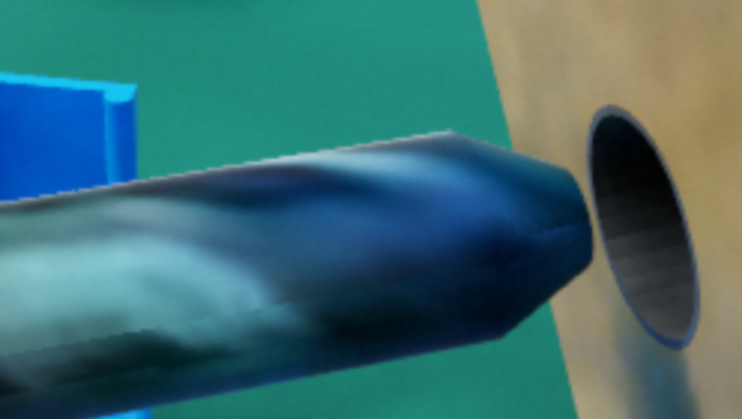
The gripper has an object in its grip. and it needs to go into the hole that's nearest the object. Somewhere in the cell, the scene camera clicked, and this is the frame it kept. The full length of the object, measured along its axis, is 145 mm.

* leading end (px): x=573, y=217
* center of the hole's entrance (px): x=639, y=226
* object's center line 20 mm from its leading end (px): x=222, y=280
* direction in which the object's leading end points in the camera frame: [0.98, -0.18, 0.07]
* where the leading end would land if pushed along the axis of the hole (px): x=628, y=203

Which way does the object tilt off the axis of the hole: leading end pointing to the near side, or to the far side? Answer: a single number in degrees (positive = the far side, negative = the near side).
4.2

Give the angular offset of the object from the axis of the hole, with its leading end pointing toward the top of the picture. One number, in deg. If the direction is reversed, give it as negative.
-3.6

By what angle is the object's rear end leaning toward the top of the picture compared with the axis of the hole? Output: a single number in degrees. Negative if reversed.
3.6
